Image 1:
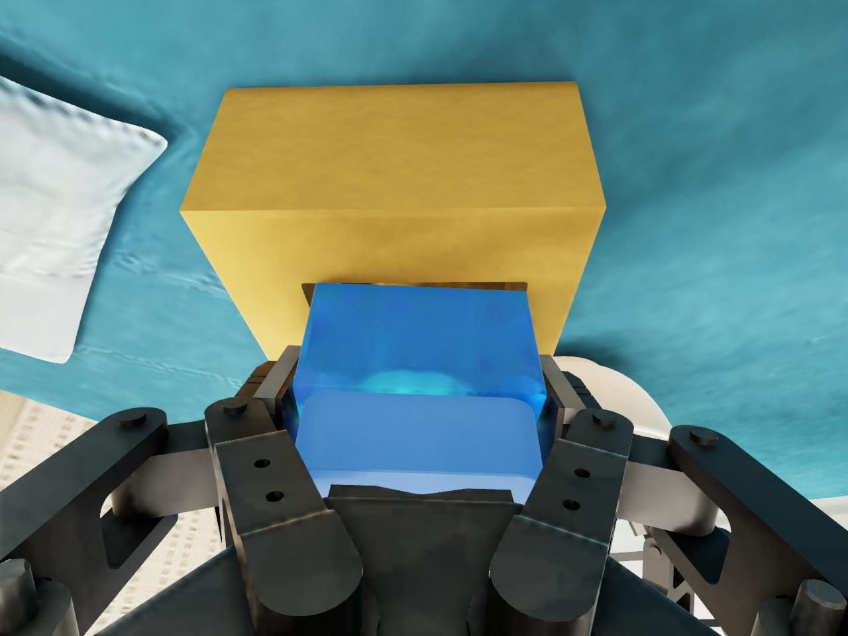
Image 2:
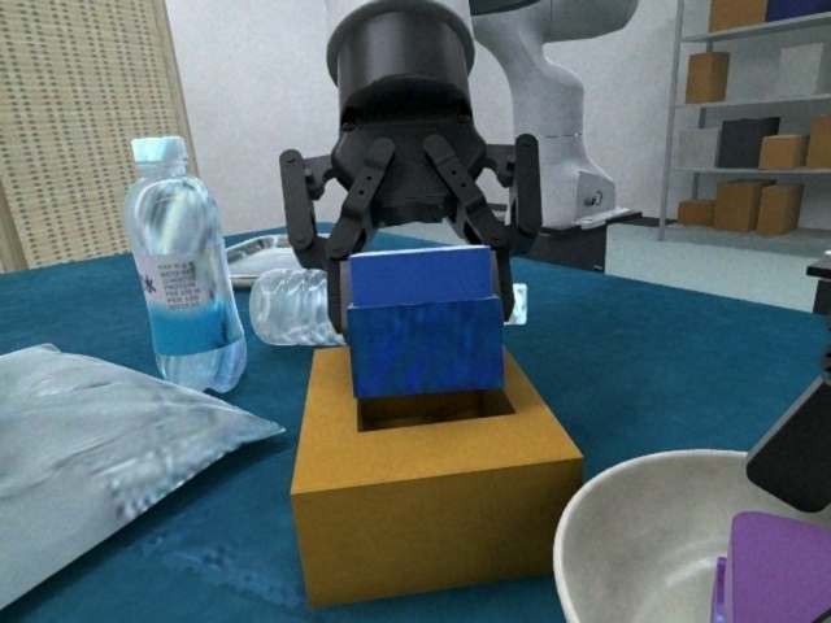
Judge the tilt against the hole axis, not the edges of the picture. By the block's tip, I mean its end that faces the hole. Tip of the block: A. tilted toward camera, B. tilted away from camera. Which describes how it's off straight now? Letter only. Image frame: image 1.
B

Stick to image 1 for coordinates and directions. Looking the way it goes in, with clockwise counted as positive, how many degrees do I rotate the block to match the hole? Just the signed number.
-5

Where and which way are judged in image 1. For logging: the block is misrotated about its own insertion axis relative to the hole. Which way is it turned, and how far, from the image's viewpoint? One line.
clockwise 5 degrees

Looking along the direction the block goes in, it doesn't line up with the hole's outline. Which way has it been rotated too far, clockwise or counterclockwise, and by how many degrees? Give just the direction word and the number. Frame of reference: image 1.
clockwise 5

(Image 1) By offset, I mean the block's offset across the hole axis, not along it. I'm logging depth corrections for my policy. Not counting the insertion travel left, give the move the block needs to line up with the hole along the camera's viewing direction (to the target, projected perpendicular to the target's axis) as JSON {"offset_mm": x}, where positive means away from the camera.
{"offset_mm": 1}

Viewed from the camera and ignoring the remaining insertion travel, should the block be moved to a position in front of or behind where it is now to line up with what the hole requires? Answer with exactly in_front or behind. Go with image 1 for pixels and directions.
behind
